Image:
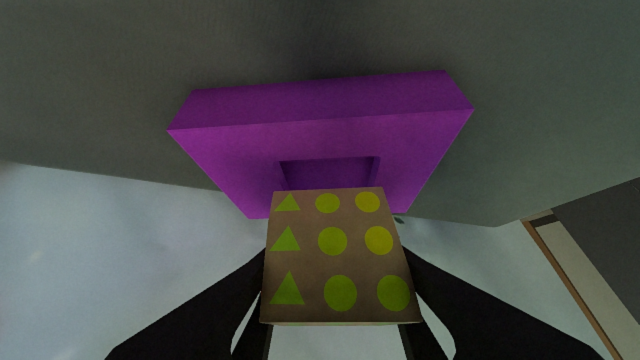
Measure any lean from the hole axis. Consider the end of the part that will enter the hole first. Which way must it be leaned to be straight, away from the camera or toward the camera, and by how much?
Toward the camera, 3°

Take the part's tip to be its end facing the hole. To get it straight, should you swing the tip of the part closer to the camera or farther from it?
closer
